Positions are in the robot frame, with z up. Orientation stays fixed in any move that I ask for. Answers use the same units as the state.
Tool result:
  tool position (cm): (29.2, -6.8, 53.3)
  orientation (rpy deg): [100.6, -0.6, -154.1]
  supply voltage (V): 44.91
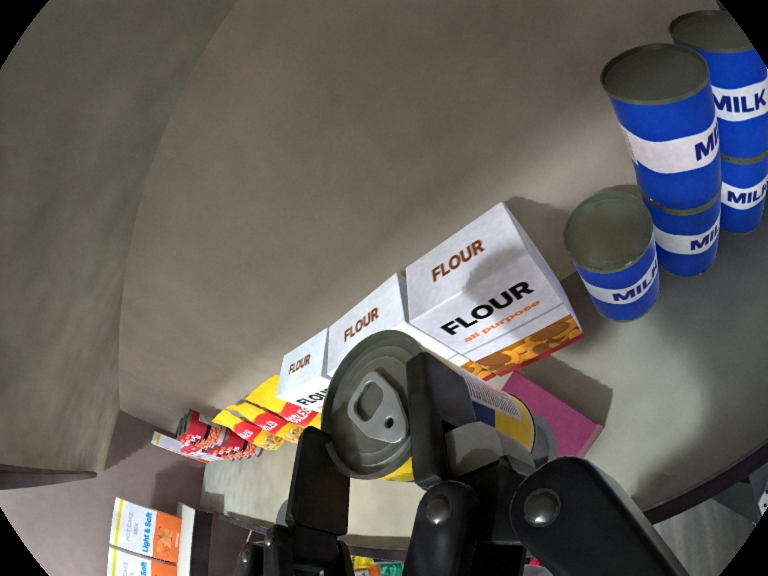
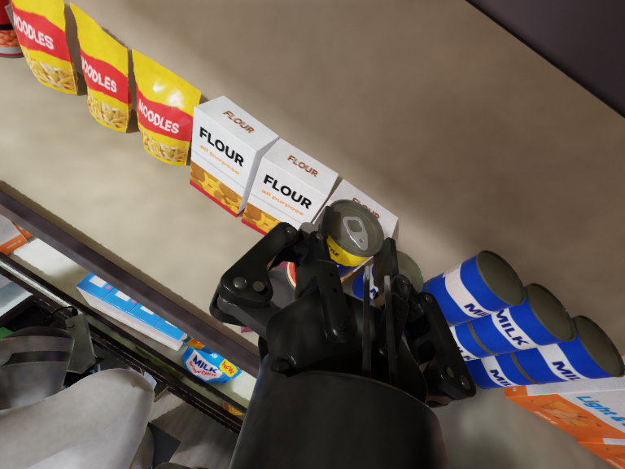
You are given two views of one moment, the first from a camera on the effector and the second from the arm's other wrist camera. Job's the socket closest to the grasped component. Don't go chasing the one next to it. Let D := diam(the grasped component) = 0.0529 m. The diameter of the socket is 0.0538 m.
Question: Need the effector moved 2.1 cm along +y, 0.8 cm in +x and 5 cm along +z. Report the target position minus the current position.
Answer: (0.8, 2.1, 5.0)
